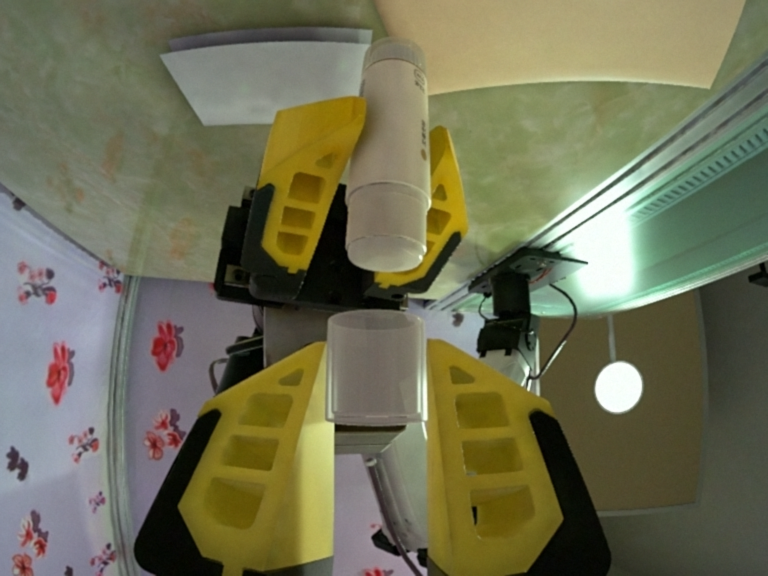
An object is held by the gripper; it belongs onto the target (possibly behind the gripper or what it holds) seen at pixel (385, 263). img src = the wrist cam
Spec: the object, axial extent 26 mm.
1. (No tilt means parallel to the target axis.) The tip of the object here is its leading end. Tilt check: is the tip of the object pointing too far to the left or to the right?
left

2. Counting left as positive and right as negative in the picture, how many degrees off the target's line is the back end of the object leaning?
-2°

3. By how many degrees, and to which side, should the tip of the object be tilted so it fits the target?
2° to the right

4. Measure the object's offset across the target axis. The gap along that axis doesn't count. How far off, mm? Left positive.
2 mm

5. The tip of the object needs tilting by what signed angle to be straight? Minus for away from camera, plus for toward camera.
+2°
